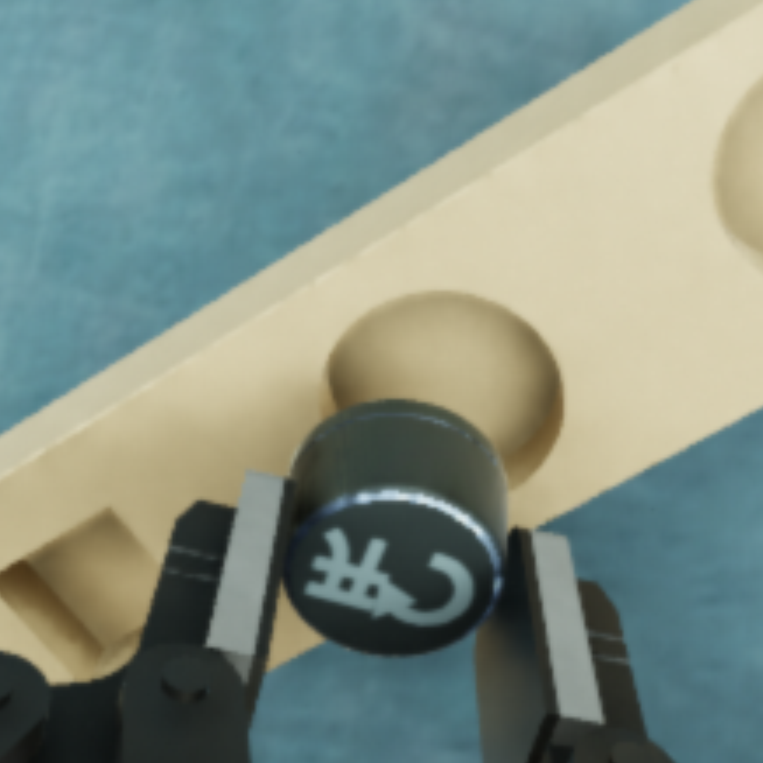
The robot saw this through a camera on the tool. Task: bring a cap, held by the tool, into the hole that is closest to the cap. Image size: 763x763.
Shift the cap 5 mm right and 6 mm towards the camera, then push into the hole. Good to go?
No. Tilt the cap's back end 2° left and 7° towards the camera, pivoting on its leading end. Then make that move, and push it straight in.
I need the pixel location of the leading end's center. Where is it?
(397, 487)
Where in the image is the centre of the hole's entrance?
(441, 404)
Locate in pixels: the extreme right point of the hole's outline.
(564, 414)
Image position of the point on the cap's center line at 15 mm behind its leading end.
(394, 559)
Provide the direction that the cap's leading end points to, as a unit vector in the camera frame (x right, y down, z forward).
[0.02, -0.50, 0.86]
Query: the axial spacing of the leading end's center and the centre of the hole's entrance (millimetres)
14 mm
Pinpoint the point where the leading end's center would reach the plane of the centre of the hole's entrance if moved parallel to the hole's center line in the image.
(403, 438)
